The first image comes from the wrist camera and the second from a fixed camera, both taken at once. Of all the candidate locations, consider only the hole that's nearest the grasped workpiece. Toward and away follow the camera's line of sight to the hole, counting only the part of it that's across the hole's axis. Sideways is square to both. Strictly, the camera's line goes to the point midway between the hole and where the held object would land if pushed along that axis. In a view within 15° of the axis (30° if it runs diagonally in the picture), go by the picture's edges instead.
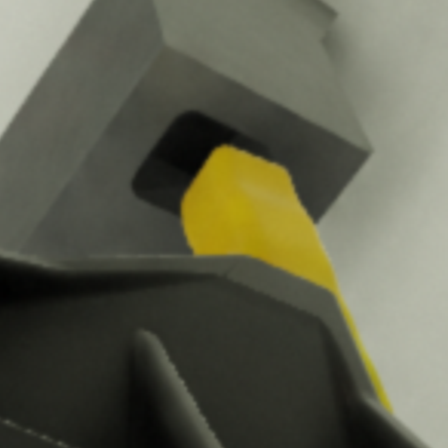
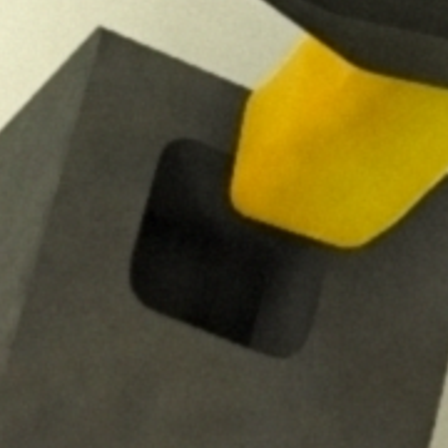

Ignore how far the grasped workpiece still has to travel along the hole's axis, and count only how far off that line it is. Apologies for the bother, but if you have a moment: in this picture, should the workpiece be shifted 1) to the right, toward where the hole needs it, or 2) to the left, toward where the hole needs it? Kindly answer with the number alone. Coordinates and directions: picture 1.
2
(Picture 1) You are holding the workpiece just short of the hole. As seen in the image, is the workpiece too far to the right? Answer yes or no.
Yes
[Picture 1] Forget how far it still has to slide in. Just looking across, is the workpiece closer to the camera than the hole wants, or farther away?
closer
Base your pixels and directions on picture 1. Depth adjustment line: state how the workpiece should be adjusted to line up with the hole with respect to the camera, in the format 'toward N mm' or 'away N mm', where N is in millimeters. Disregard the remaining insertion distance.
away 1.9 mm
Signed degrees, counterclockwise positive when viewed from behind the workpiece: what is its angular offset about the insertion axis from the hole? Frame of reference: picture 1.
+5
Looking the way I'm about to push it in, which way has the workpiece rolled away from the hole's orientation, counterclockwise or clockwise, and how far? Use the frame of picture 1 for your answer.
Counterclockwise, 5°.
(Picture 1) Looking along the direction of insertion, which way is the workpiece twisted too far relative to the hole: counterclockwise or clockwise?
counterclockwise
